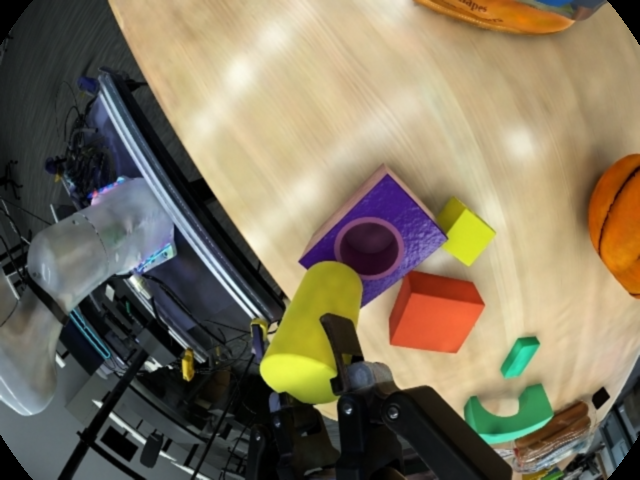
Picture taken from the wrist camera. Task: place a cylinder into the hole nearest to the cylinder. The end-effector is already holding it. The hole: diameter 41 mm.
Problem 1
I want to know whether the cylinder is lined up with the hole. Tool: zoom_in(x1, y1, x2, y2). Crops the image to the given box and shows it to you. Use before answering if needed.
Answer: zoom_in(210, 200, 490, 480)
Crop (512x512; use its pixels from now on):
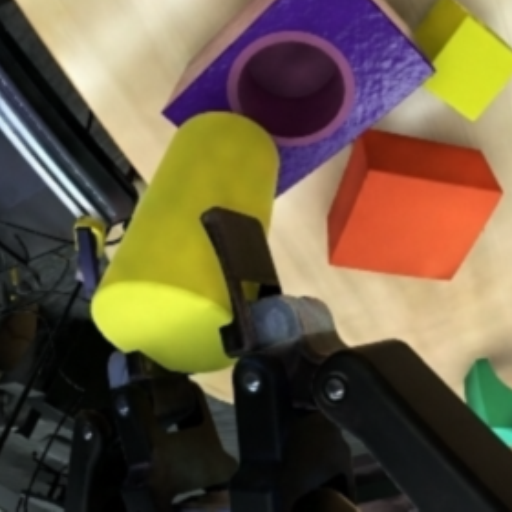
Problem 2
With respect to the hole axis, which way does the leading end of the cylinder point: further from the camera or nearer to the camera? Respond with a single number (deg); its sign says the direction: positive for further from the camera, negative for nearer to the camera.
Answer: -1.4
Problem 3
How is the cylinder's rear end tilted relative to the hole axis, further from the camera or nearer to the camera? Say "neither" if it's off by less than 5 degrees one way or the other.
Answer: neither
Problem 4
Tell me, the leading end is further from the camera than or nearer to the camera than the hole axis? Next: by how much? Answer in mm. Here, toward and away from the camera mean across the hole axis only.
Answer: further, 19 mm
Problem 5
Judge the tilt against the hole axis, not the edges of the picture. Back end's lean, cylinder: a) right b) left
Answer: b
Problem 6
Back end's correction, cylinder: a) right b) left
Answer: a
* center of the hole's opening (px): [290, 92]
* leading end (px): [224, 157]
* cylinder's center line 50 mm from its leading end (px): [191, 259]
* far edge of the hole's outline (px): [282, 137]
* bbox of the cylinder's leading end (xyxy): [171, 110, 279, 199]
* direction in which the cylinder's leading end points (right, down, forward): [0.22, -0.43, 0.88]
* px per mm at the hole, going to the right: 2.6
